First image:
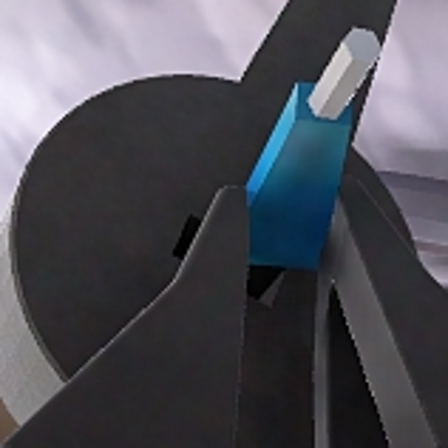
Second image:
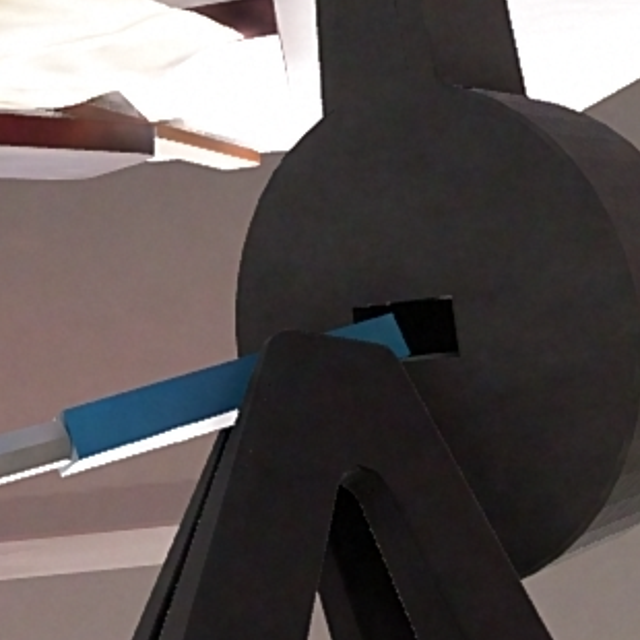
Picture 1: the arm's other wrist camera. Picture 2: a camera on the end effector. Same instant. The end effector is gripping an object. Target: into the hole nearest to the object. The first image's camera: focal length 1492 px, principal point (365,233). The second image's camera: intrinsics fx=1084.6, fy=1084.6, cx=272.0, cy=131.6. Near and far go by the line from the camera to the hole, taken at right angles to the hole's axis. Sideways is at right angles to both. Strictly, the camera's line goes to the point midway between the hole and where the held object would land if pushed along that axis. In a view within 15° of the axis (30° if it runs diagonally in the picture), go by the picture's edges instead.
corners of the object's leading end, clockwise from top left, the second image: (337,350), (401,310), (419,351), (353,388)
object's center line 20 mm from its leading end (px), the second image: (235,392)
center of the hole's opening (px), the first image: (230,260)
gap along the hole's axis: 9.9 mm
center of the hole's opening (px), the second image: (403,330)
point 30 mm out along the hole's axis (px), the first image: (311,156)
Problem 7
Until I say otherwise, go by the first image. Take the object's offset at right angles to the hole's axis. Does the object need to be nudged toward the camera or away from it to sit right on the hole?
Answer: Away from it
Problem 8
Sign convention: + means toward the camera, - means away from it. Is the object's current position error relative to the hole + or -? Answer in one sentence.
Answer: The error is +.
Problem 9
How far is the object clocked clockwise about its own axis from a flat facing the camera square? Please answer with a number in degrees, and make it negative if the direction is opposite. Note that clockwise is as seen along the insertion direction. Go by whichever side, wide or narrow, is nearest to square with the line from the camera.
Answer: -14.3
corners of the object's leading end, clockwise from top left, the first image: (225,228), (322,242), (320,274), (222,261)
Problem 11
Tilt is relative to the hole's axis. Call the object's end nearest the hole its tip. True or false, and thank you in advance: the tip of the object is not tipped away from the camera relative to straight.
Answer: False
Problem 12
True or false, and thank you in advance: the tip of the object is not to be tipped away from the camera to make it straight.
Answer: True
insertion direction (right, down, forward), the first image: [-0.41, 0.45, 0.79]
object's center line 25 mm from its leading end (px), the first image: (305,165)
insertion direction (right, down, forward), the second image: [0.70, 0.06, 0.71]
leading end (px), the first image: (272,251)
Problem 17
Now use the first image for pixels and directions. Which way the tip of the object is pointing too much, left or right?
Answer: It points too much to the right.
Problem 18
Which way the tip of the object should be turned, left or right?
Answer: It should be turned to the left.
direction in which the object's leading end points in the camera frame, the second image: [0.80, -0.10, 0.60]
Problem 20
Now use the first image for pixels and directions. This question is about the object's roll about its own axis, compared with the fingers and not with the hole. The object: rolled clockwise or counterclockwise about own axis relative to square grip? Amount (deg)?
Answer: 1.4° clockwise
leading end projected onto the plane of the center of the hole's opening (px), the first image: (247,282)
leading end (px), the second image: (376,350)
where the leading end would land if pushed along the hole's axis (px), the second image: (428,343)
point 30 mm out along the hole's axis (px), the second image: (227,350)
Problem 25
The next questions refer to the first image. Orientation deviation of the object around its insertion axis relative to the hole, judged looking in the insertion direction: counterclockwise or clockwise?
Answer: counterclockwise
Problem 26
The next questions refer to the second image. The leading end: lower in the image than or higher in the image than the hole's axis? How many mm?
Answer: 1.9 mm lower
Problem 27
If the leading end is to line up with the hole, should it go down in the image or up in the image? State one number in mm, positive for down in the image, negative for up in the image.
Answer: -1.9
